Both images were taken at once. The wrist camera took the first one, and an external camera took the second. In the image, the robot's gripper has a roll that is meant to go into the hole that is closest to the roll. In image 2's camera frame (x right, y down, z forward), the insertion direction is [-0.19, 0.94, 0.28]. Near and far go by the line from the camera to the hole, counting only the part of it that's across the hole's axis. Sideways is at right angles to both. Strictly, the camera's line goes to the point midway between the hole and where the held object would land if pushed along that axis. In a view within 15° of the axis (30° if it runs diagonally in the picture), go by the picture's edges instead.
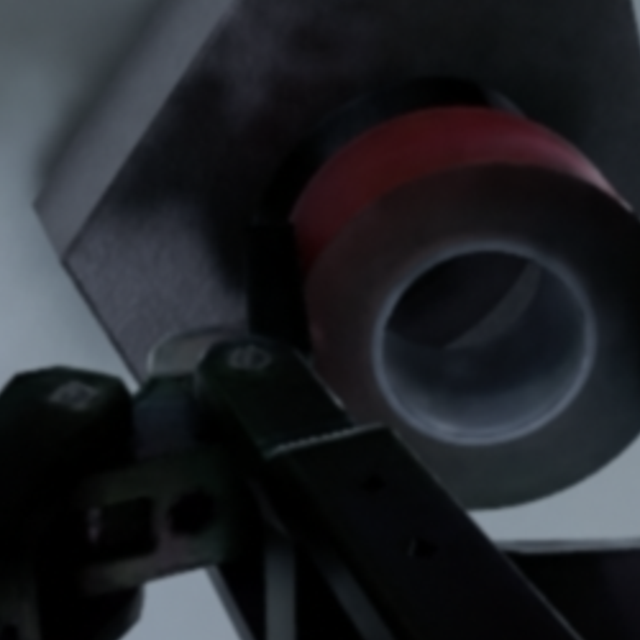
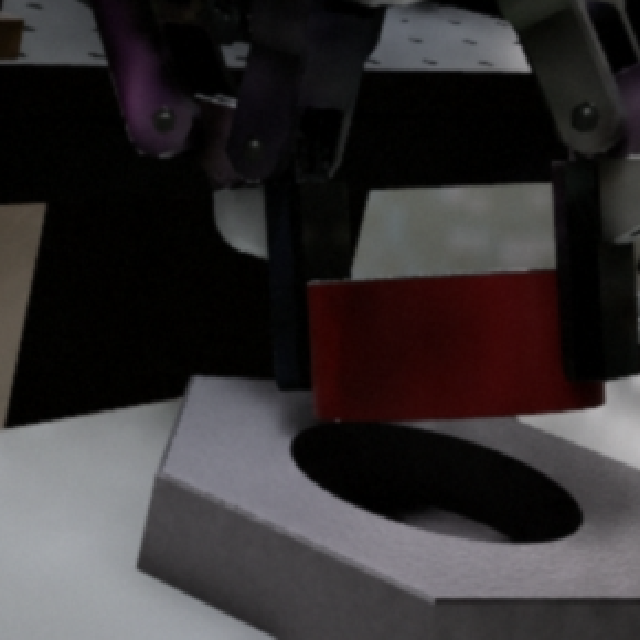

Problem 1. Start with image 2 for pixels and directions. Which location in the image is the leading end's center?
[459, 411]
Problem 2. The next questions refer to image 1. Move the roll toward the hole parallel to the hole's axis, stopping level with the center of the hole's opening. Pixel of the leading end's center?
[409, 226]
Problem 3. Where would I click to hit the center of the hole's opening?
[405, 231]
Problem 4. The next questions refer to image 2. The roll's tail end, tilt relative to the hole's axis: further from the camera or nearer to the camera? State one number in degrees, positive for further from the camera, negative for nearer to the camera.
14
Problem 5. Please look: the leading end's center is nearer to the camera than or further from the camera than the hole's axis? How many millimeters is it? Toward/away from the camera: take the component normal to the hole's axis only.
Further, 0.4 mm
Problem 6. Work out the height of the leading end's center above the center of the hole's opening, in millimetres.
13.4 mm
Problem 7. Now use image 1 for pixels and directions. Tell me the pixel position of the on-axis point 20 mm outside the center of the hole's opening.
[470, 295]
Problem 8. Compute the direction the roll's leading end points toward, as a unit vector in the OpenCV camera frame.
[-0.02, -0.34, 0.94]
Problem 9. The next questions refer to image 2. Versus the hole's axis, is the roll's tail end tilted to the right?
No
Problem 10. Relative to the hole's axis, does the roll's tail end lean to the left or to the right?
Left
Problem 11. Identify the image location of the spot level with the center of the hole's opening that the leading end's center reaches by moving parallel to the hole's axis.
[442, 480]
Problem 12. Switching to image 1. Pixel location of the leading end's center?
[452, 267]
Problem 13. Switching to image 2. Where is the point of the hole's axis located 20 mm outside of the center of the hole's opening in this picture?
[462, 376]
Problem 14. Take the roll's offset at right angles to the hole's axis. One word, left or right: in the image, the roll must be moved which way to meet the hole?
left
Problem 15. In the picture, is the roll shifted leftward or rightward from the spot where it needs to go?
It's shifted rightward.
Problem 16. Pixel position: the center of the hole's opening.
[436, 479]
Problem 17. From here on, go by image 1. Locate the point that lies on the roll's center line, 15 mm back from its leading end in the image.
[471, 312]
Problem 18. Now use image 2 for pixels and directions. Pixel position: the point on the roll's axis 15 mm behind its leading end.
[454, 328]
